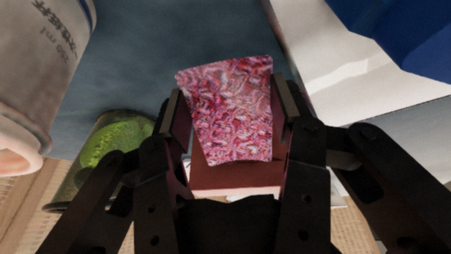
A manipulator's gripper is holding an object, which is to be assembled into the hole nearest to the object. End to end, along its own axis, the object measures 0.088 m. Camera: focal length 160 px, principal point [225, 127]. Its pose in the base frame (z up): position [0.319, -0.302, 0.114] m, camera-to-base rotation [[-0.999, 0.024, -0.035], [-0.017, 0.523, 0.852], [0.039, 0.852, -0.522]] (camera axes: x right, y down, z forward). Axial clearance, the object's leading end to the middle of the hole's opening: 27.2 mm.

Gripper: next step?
Swing the object's rear end 2.8 degrees right and 20.3 degrees toward the camera, pivoting on its leading end. Shift the object 14.0 mm right and 12.3 mm away from the camera. Then slide it straight in.

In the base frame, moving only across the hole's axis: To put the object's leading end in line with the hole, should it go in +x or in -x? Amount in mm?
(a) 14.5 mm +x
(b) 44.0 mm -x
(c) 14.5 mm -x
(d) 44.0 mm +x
c

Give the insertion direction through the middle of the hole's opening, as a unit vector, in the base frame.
[-0.15, 0.99, 0.00]

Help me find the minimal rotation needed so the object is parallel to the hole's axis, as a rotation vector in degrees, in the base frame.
[-20, -3, -2]

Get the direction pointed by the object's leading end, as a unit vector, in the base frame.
[-0.18, 0.92, 0.35]

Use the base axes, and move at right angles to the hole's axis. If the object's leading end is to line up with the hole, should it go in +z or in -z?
-z

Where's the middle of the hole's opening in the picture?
[254, 158]

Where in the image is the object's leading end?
[239, 161]

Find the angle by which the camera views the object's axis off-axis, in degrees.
39.4 degrees

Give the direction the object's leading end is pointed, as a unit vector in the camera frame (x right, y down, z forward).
[0.17, 0.77, 0.61]

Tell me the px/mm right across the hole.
0.9

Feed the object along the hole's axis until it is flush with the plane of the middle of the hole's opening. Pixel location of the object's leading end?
[241, 170]
